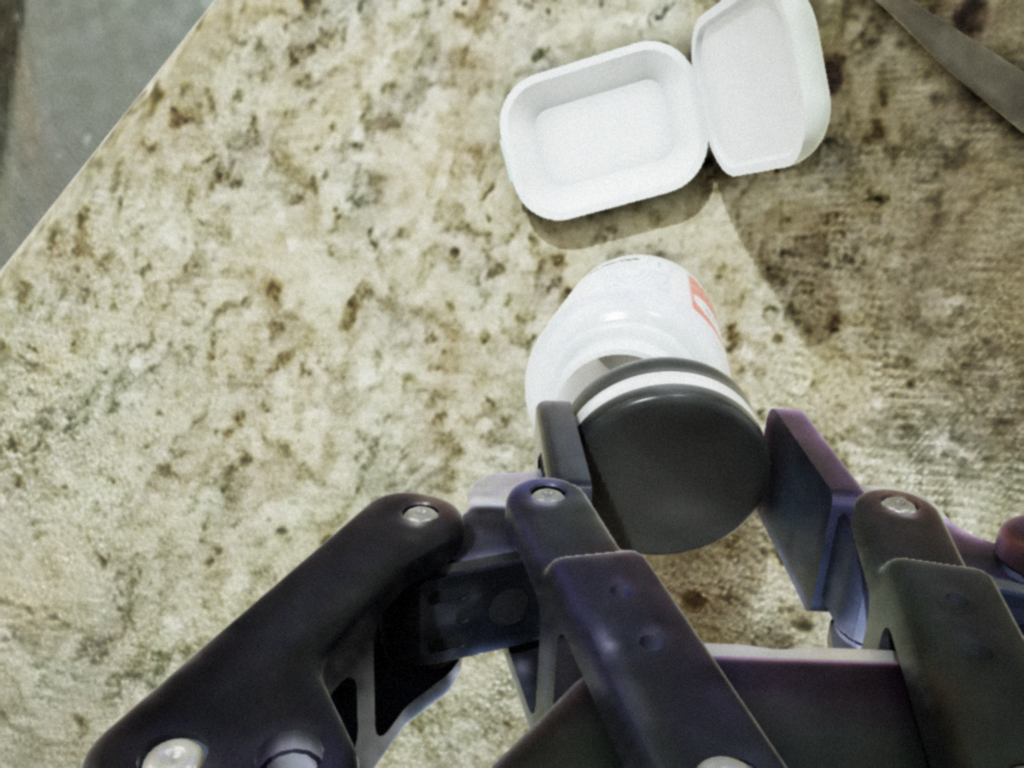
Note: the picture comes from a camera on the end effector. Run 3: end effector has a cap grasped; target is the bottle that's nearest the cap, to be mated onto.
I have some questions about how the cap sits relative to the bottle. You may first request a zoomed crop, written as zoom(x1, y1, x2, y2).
zoom(440, 220, 850, 630)
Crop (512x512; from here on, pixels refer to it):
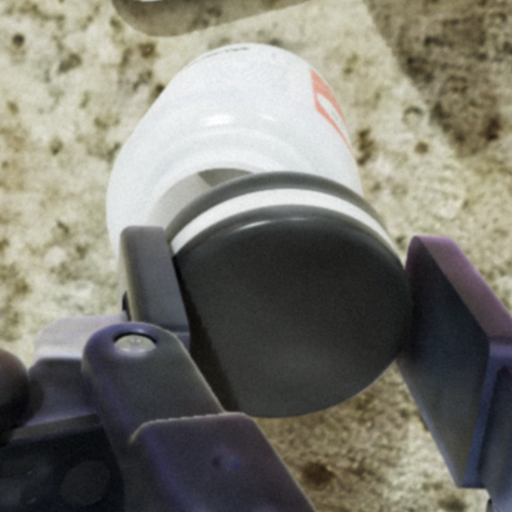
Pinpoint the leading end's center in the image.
(271, 272)
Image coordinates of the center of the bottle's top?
(224, 249)
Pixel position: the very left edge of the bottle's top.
(134, 238)
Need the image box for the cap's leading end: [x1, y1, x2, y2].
[150, 169, 393, 364]
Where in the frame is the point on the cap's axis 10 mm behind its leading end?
(279, 310)
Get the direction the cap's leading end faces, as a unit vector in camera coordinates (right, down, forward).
[0.01, -0.54, 0.84]
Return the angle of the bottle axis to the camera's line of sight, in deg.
17°
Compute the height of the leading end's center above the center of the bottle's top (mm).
9.3 mm
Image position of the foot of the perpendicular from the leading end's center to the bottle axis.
(221, 266)
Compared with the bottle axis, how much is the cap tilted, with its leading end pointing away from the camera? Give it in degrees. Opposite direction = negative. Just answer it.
-17
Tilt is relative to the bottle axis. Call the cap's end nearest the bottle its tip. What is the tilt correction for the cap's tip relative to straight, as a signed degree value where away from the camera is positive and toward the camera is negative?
+17°
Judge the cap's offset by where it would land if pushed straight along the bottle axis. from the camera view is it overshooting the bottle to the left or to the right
to the right
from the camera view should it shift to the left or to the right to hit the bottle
to the left
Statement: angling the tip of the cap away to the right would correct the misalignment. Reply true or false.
true
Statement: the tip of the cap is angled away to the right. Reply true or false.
false
